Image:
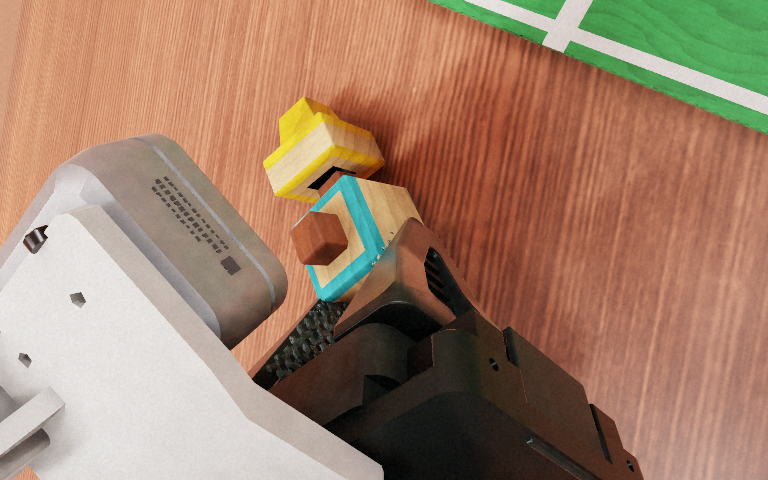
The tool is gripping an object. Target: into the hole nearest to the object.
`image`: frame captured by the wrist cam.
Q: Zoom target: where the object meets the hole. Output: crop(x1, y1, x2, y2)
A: crop(260, 150, 400, 290)
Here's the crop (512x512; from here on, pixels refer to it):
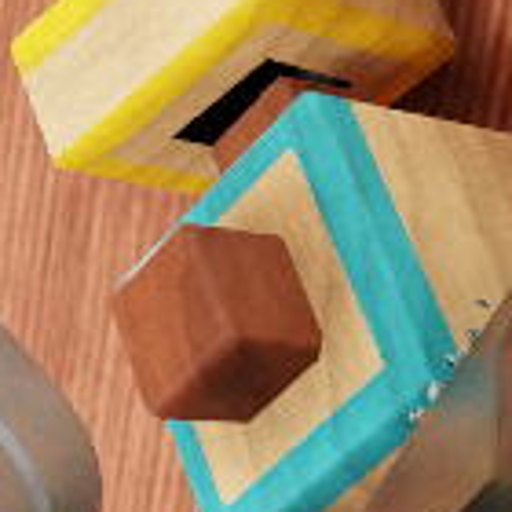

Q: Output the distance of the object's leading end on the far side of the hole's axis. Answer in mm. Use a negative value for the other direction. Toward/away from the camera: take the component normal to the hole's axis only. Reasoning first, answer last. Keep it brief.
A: Leading end at (287, 116), hole at (264, 110)
Gap along the axis ≈ 1.8 mm
Pushed straight in, it lands at (281, 102)
Its miss has a component of 1.0 px toward the camera
Scale that way ≈ 4.65 px/mm
Offset = 1.0 / 4.65 = 0.2 mm
So: -0.2

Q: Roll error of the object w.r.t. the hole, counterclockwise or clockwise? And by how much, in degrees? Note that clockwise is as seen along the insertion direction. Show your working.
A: Across its leading end, its midline runs from (248, 156) to (328, 74)
Matched to the hole, that would run from (242, 155) to (333, 76)
So it's rolled about 7° counterclockwise
So: 7 deg counterclockwise

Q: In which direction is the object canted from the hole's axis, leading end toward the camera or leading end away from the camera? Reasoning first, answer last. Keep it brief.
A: Leading end at (287, 116)
30 mm back along its center line: (393, 366)
If it were straight, that would be at (398, 375)
The difference has a component of 8.9 px toward the camera
At about 3.53 px/mm, that's 8.9 / 3.53 = 2.5 mm
Its tail end leans asin(2.5 / 30) = 5° that way, so its leading end points away from the camera
So: Away

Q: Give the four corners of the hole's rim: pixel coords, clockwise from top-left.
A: (169, 138), (267, 57), (356, 83), (261, 158)

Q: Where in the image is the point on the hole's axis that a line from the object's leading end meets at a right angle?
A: (270, 124)

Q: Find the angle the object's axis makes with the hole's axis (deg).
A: 5
